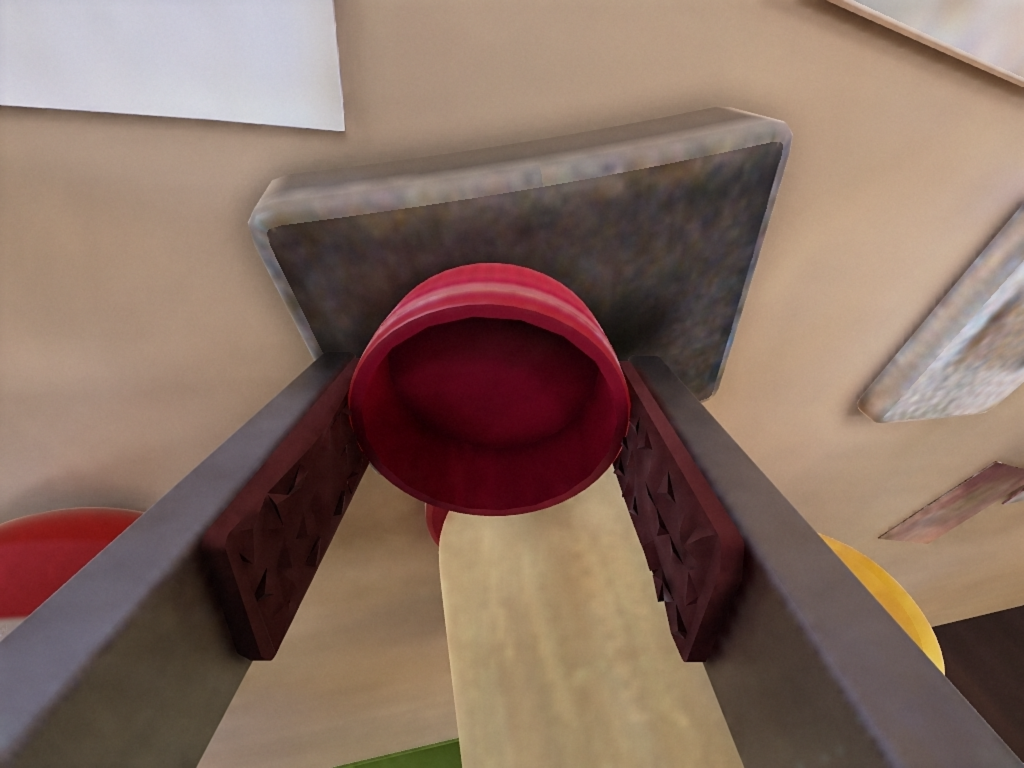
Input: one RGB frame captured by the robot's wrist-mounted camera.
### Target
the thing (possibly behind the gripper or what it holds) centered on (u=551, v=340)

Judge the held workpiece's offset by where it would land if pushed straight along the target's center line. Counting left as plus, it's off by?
12 mm
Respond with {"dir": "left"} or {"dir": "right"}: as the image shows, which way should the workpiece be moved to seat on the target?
{"dir": "right"}
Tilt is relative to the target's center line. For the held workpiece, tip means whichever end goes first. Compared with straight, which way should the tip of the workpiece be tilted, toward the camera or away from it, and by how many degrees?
Toward the camera, 9°
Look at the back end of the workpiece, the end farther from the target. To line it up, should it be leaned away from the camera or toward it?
Away
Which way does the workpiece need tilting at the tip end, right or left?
Left
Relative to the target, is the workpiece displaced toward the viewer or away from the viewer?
Toward the viewer
